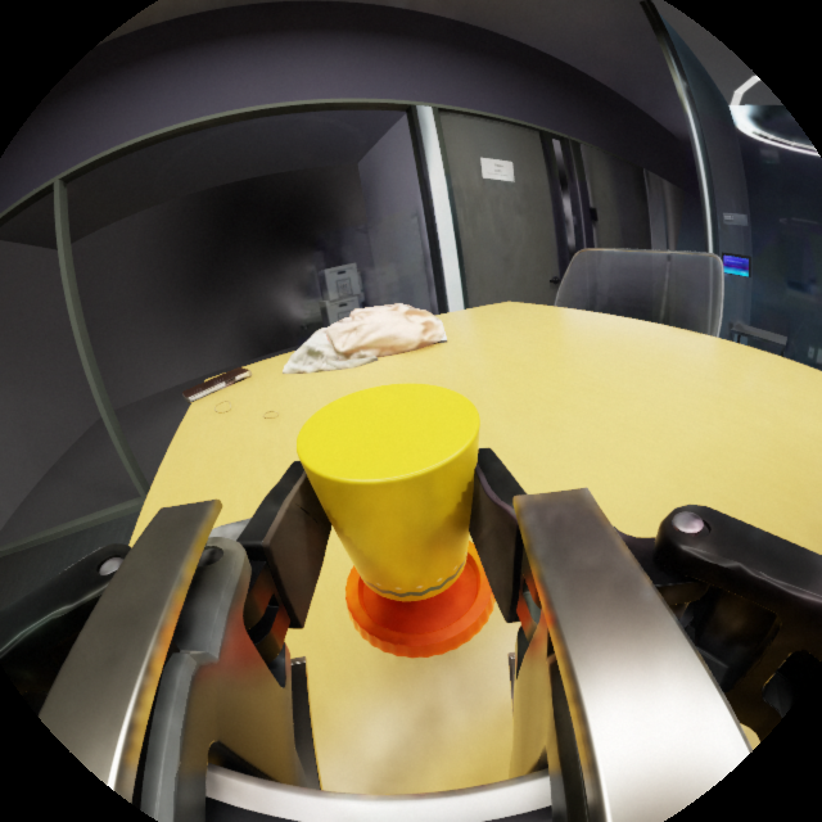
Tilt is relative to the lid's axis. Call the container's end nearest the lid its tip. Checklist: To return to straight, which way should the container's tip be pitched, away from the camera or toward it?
The tip should be pitched 3.6° toward the camera.

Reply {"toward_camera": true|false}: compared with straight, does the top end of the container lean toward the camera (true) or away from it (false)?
{"toward_camera": true}

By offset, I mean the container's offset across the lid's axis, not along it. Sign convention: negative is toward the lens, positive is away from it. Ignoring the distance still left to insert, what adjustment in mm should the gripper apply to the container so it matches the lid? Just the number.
-4.6

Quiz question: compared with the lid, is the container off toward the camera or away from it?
Away from it

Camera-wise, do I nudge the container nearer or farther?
nearer
